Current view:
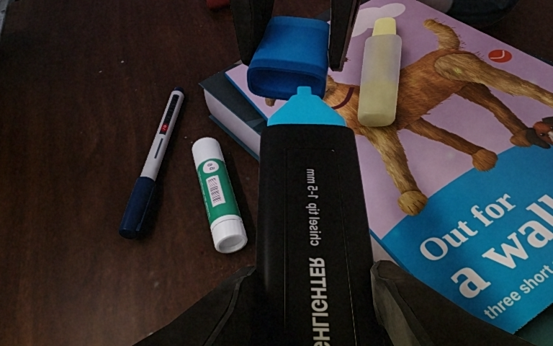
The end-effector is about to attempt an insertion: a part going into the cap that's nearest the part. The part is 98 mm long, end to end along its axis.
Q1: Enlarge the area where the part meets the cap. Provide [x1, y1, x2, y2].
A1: [190, 20, 400, 230]
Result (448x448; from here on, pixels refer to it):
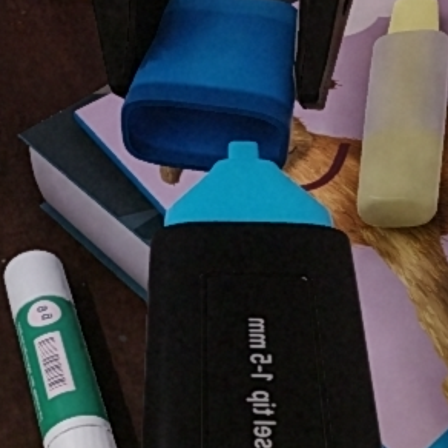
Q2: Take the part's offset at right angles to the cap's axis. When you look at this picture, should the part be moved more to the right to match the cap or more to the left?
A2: left
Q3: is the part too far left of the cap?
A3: no
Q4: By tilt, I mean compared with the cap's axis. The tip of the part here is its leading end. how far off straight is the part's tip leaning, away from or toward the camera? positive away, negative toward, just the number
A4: +5°
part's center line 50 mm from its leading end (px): (256, 405)
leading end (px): (242, 144)
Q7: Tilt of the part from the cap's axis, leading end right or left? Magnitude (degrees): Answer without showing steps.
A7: left, 9°
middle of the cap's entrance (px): (203, 139)
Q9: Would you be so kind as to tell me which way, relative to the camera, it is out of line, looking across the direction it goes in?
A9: Toward the camera
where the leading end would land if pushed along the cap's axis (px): (244, 139)
